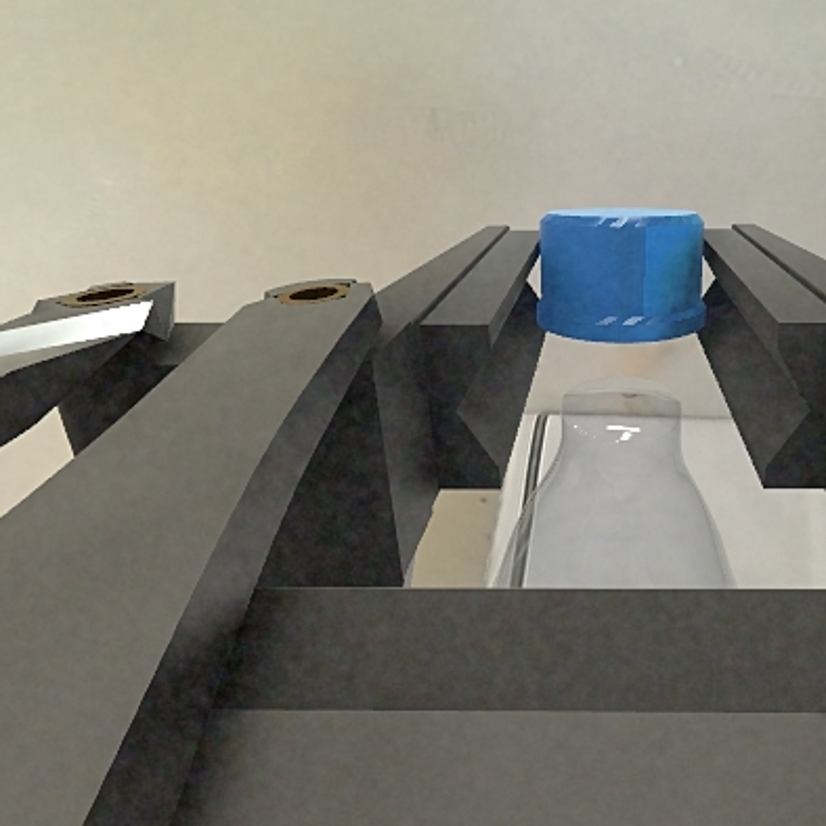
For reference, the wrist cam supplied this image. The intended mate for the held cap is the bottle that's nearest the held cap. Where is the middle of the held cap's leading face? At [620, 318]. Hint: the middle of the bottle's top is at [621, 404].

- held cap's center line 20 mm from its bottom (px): [621, 216]
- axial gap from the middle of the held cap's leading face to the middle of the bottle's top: 20.9 mm
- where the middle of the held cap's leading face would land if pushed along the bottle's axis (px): [618, 411]
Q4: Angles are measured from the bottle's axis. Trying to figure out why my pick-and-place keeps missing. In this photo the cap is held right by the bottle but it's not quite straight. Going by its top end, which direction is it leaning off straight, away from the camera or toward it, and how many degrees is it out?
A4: Away from the camera, 7°
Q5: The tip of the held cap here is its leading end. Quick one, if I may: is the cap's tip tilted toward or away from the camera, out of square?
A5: Toward
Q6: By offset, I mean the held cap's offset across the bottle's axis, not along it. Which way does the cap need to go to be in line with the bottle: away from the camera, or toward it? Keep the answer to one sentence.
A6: It needs to go away from the camera.
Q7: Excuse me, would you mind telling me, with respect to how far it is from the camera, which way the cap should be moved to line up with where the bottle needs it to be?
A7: Farther from the camera
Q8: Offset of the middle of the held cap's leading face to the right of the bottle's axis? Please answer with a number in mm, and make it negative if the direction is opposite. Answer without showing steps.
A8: -0.5
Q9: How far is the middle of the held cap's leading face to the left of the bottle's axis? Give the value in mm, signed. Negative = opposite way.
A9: +0.5
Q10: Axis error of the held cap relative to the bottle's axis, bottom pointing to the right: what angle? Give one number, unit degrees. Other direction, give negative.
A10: +1
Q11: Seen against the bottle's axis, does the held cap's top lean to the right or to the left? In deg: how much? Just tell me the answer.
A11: left, 1°
